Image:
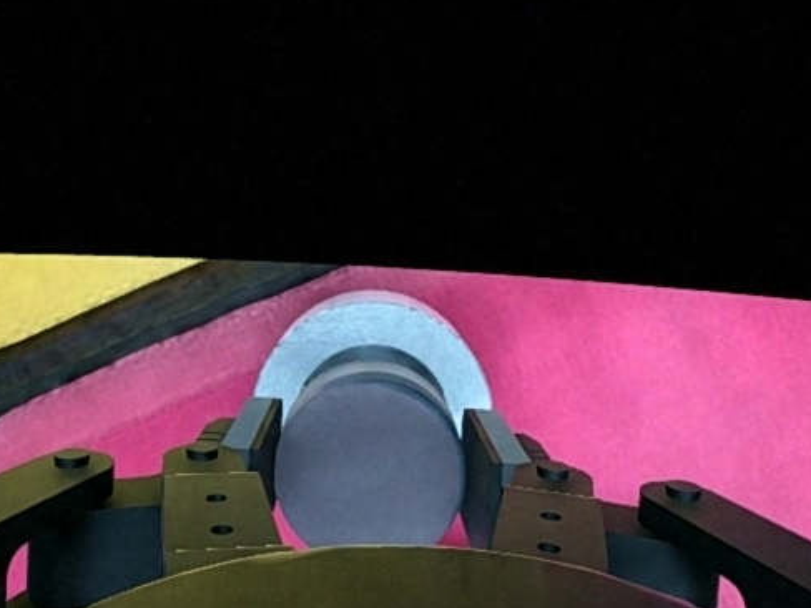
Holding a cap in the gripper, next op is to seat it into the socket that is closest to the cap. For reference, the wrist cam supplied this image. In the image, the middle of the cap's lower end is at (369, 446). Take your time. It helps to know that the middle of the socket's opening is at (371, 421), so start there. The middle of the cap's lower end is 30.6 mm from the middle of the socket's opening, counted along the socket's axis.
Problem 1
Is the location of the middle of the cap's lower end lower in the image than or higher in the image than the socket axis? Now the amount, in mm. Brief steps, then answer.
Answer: Leading end at (369, 446), socket at (371, 421)
Gap along the axis ≈ 30.6 mm
Pushed straight in, it lands at (369, 411)
Its miss has a component of 10.0 px up in the image
Scale that way ≈ 3.79 px/mm
Offset = 10.0 / 3.79 = 2.6 mm
=> 2.6 mm higher
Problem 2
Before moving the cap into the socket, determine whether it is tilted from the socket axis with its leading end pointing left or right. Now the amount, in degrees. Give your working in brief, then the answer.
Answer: Leading end at (369, 446)
20 mm back along its center line: (370, 477)
If it were straight, that would be at (369, 477)
The difference has a component of 0.3 px right
At about 5.05 px/mm, that's 0.3 / 5.05 = 0.1 mm
Its tail end leans asin(0.1 / 20) = 0° that way
=> 0°
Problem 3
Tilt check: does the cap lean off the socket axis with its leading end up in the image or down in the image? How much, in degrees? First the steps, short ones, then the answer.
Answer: Leading end at (369, 446)
20 mm back along its center line: (370, 477)
If it were straight, that would be at (369, 477)
The difference has a component of 0.1 px down in the image
At about 4.98 px/mm, that's 0.1 / 4.98 = 0.0 mm
Its tail end leans asin(0.0 / 20) = 0° that way
=> 0°
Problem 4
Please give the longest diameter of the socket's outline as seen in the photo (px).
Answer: 156
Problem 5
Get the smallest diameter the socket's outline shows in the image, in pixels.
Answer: 153
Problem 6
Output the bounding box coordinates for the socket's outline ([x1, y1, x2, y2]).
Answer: [293, 344, 449, 498]
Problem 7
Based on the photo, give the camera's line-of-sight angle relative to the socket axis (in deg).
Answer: 15
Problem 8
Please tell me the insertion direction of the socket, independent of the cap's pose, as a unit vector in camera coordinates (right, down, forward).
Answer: [0.01, -0.05, 1.00]
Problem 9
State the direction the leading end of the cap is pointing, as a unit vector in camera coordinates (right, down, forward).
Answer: [0.00, -0.05, 1.00]
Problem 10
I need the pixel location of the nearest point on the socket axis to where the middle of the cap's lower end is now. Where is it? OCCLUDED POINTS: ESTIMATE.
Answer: (372, 458)
